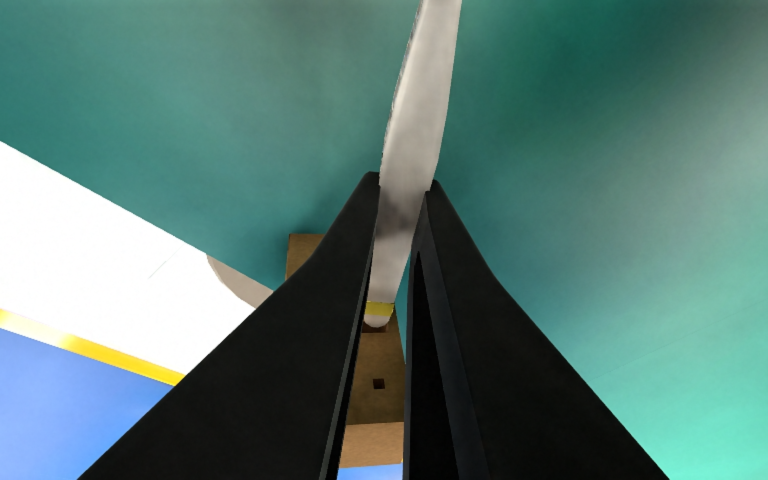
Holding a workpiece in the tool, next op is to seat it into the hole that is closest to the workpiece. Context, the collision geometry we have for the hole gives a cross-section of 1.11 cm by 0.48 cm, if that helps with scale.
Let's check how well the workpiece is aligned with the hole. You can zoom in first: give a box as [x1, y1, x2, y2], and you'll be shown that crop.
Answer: [290, 230, 430, 370]
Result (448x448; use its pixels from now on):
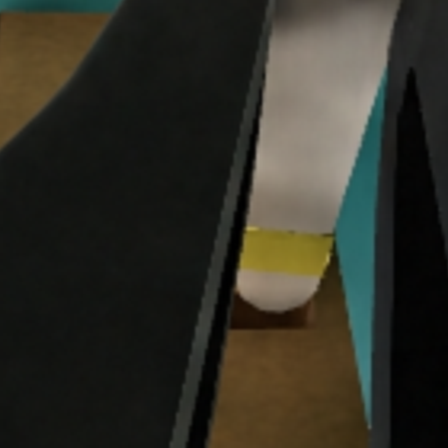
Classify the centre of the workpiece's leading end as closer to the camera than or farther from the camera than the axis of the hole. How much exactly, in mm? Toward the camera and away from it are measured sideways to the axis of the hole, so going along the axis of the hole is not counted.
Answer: 0.1 mm farther
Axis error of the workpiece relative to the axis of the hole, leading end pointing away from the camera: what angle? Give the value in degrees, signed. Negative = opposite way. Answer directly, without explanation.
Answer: 15.3
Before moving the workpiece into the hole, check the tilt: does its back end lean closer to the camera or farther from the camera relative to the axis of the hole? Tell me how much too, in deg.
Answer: 15.3 degrees closer
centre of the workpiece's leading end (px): (272, 301)
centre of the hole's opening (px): (263, 310)
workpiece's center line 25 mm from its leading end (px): (292, 190)
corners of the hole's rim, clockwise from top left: (209, 292), (312, 291), (318, 328), (212, 330)
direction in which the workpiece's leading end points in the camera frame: [-0.09, 0.56, 0.82]
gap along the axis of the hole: 1.5 mm
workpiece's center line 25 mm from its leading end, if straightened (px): (302, 132)
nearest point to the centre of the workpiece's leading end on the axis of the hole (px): (264, 301)
